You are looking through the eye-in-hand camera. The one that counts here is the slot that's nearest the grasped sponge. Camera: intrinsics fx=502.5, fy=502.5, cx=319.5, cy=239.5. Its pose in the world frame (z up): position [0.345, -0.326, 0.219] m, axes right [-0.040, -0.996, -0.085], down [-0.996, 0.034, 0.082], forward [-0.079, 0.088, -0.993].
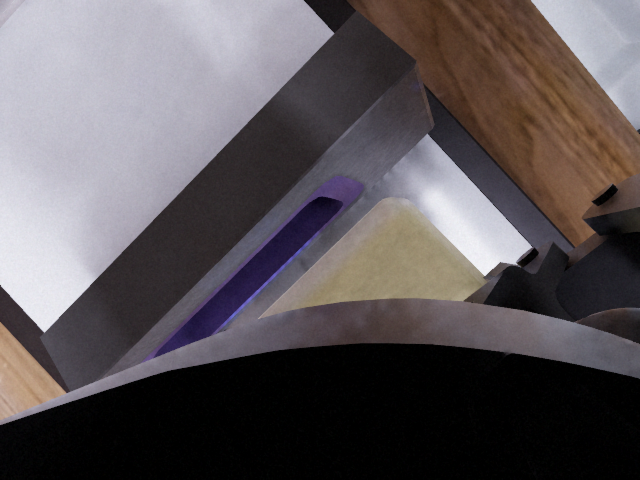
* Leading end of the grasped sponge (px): (312, 270)
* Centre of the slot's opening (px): (250, 279)
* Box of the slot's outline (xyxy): [152, 196, 343, 359]
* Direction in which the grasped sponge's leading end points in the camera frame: [-0.65, -0.72, 0.25]
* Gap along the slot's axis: 13 mm
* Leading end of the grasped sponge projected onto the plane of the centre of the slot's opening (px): (287, 242)
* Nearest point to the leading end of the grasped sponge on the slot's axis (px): (273, 308)

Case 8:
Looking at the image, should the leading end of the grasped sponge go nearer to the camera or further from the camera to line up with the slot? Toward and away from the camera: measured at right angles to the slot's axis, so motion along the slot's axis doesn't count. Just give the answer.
Further

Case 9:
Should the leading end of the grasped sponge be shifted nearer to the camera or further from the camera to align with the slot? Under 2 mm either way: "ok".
Further

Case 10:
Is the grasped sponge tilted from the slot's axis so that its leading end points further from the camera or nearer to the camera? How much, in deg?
5° nearer

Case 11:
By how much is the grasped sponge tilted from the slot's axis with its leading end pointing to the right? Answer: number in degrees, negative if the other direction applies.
-1

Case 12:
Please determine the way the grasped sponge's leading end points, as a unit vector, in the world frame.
[0.72, 0.64, -0.26]

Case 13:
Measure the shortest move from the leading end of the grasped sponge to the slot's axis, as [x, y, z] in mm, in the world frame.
[-12.1, 13.1, -0.7]
